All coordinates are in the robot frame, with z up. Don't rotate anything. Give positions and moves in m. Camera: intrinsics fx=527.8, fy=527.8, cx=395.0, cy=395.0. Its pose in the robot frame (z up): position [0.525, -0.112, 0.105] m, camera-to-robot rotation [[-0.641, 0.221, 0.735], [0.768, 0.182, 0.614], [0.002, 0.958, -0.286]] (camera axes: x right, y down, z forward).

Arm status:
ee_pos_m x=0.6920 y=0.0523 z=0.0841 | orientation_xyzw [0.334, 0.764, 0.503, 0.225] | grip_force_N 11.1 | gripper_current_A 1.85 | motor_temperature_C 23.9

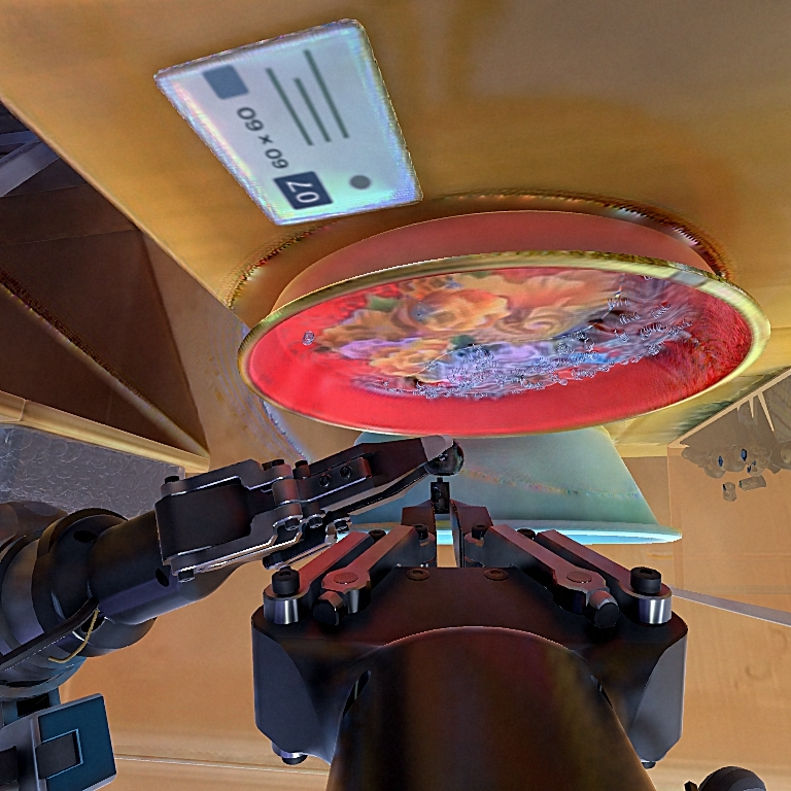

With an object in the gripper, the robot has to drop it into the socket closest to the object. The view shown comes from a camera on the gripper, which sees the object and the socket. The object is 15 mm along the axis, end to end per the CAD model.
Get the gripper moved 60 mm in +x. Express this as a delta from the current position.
x=0.0600 y=0.0000 z=0.0000
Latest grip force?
11.1 N
